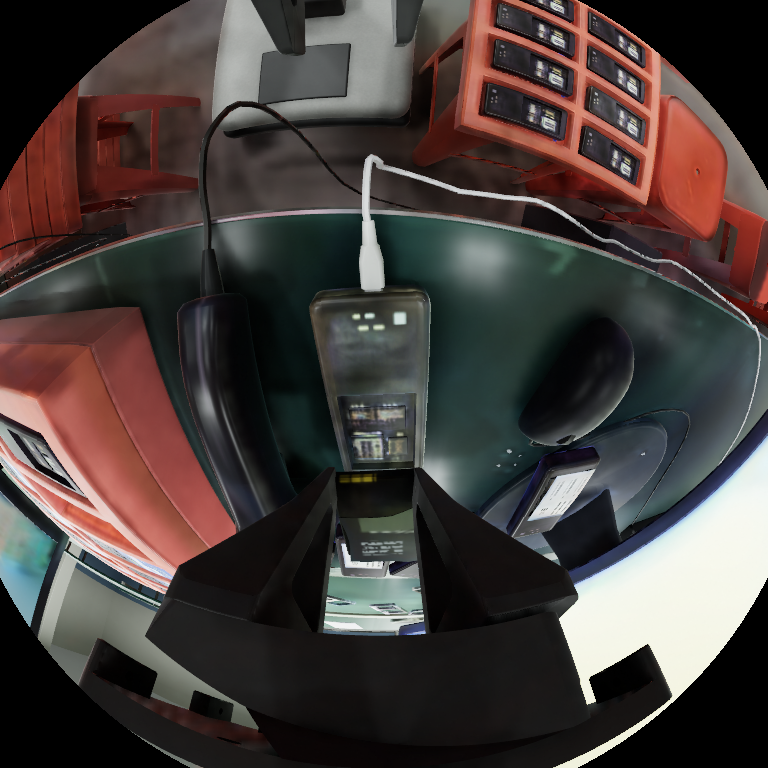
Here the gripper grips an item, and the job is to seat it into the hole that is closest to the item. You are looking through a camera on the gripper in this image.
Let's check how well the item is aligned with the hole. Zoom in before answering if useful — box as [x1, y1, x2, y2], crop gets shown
[260, 360, 510, 610]
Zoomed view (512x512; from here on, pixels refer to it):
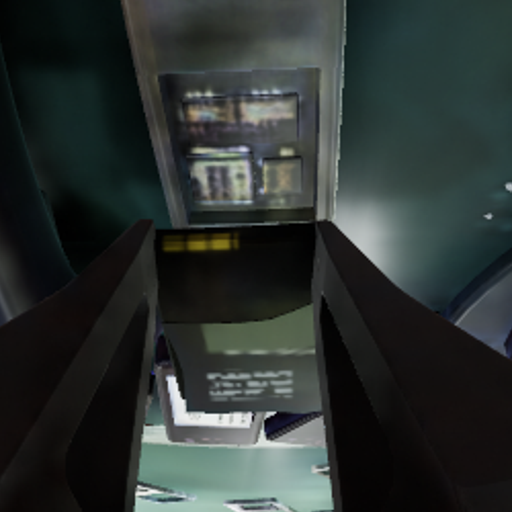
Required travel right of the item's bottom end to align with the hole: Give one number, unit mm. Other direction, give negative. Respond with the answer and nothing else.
+0.7
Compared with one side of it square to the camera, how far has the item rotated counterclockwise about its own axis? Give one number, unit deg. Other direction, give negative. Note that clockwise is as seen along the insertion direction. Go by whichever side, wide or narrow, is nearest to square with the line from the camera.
+5
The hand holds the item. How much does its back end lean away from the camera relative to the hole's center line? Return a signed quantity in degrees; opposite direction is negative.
-14
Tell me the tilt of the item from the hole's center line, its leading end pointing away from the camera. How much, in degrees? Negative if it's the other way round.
+14
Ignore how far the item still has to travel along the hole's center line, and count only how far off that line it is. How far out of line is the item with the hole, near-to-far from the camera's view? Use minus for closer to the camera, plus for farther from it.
+9.7 mm
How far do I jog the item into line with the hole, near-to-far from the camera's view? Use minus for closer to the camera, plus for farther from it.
-9.7 mm
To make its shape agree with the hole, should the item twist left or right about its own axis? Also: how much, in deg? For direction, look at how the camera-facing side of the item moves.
0 degrees
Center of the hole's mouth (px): (245, 157)
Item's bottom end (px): (242, 315)
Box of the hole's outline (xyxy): [155, 66, 321, 225]
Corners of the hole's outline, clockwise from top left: (155, 74), (321, 66), (317, 220), (187, 225)
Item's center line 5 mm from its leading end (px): (241, 331)
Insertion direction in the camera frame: [-0.01, -0.60, 0.80]
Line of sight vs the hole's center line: 47 degrees
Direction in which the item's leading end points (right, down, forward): [-0.01, -0.38, 0.92]
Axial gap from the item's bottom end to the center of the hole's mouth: 39.3 mm
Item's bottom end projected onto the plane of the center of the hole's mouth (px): (242, 182)
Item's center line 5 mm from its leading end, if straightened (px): (242, 334)
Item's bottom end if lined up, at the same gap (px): (245, 293)
